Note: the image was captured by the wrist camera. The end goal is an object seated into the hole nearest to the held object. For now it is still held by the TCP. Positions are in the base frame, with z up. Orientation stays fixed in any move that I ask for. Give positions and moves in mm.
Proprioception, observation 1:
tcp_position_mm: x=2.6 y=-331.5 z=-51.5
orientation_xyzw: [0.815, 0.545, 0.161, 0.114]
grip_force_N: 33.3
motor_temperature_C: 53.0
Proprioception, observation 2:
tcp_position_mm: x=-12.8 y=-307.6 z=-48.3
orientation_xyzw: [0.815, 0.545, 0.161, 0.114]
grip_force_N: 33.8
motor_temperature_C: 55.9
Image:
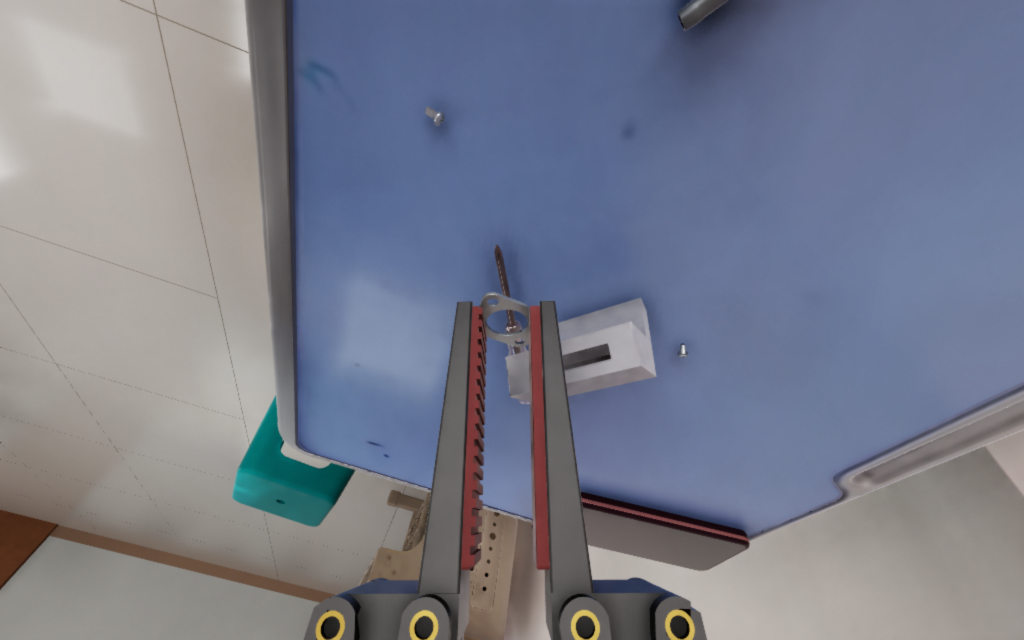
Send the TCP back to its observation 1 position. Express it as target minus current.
x=15.4 y=-23.9 z=-3.2
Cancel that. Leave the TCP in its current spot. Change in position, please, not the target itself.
x=0.0 y=0.0 z=0.0
